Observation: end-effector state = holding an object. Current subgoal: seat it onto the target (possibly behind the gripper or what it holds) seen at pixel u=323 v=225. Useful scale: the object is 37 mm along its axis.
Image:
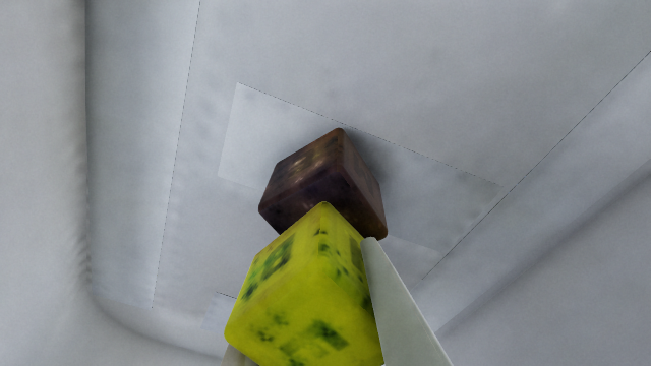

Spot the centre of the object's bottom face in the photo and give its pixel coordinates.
[321, 258]

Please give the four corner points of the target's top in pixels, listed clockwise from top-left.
[255, 212], [339, 167], [389, 238], [310, 270]

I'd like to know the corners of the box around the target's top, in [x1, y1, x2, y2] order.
[255, 167, 389, 270]

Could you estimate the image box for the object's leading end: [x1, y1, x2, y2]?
[253, 196, 389, 310]

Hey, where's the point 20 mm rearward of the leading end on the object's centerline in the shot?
[319, 298]

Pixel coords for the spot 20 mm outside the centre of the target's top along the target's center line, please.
[319, 268]

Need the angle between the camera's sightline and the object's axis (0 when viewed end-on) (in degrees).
36

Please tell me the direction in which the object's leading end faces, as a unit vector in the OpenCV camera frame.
[0.02, -0.37, 0.93]

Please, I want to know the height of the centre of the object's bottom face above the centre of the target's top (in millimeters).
5

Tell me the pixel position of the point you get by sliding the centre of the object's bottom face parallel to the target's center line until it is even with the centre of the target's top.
[322, 249]

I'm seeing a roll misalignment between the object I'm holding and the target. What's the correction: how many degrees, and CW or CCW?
10° CW

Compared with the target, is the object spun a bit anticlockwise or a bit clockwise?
anticlockwise

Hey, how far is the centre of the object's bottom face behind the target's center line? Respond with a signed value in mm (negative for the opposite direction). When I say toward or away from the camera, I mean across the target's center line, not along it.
12

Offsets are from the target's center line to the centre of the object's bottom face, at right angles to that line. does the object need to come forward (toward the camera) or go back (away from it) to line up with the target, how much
forward, 12 mm

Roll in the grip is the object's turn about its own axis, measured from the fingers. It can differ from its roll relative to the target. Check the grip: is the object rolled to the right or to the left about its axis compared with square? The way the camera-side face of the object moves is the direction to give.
Left

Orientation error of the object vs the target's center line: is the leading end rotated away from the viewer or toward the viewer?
Away

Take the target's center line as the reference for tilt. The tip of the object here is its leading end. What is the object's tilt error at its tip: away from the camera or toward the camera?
The tip is off by 11° away from the camera.

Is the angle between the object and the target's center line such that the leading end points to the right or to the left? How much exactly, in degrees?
1° left
